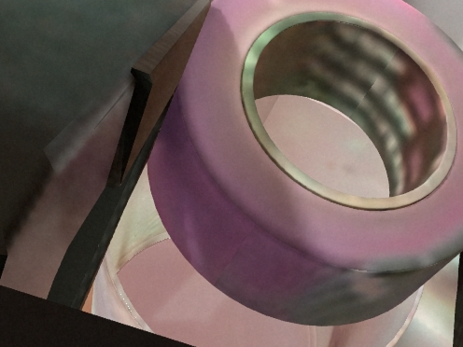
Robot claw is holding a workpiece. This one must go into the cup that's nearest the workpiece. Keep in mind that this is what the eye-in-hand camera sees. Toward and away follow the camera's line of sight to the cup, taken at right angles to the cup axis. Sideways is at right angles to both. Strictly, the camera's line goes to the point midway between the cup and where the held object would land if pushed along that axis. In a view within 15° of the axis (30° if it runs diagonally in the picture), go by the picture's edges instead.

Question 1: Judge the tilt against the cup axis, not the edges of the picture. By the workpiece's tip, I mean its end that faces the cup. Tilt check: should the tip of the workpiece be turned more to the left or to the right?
right
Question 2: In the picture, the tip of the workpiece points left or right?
left
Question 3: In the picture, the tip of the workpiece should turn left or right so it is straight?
right
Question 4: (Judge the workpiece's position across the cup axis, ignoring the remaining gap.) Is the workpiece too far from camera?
No
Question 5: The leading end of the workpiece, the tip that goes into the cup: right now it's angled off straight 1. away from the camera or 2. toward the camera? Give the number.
2
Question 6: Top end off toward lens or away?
away
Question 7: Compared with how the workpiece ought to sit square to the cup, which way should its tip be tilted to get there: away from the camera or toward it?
Away from the camera
